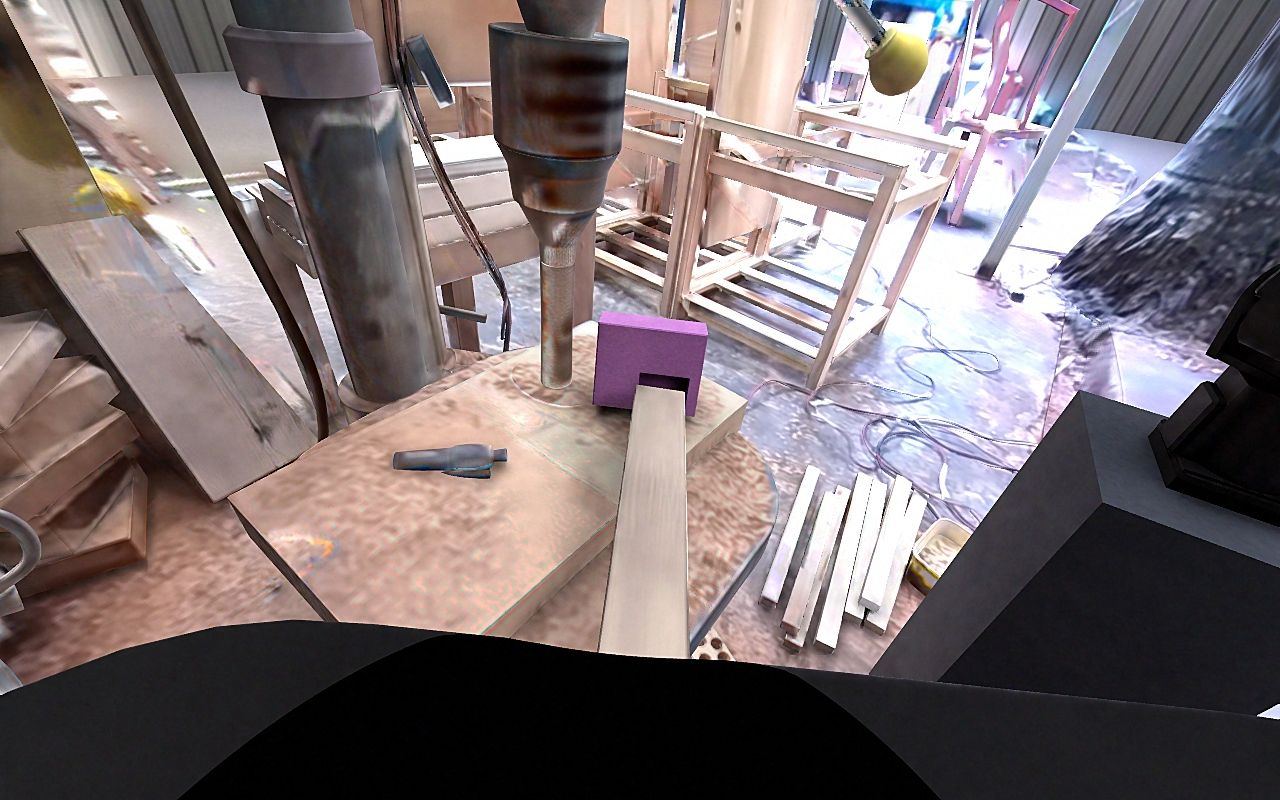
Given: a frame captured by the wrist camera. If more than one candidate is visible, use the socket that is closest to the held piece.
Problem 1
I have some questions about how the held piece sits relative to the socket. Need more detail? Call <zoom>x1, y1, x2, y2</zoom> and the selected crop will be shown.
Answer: <zoom>550, 310, 760, 520</zoom>
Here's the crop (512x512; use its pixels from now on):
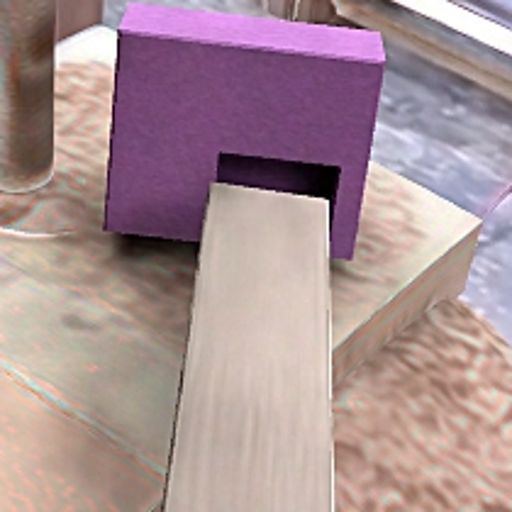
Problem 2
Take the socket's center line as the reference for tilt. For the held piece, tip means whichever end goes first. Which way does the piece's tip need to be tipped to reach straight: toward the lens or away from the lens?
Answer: Away from the lens, by 6°.
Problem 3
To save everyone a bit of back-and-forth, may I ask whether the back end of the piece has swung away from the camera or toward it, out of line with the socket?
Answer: Away
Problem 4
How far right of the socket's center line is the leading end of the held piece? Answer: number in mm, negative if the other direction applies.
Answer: -2
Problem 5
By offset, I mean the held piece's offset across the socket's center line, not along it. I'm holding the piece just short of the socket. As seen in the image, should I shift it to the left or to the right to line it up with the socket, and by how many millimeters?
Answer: To the right, 2 mm
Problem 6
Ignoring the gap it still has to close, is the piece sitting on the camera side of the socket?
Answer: Yes
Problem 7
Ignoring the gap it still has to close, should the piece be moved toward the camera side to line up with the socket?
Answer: No
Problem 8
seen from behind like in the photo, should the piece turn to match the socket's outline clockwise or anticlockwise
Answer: anticlockwise
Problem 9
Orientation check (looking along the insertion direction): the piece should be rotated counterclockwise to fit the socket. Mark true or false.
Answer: True
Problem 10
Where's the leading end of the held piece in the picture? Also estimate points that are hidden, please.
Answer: [264, 217]
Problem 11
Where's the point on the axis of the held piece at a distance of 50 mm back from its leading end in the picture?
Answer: [255, 345]
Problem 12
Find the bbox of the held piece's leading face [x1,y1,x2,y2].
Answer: [201, 180, 329, 253]
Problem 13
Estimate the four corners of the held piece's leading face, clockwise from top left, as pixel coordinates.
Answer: [209, 180], [329, 198], [317, 253], [201, 235]
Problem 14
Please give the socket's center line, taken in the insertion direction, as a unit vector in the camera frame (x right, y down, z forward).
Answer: [0.06, -0.42, 0.91]
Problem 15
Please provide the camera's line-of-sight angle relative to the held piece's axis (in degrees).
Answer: 31°
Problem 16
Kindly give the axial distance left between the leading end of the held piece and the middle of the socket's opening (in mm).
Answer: 21 mm
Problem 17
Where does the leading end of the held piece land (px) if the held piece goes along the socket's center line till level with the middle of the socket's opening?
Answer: [266, 181]
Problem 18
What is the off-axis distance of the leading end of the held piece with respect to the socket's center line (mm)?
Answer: 4 mm
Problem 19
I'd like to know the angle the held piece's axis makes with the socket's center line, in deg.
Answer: 6°
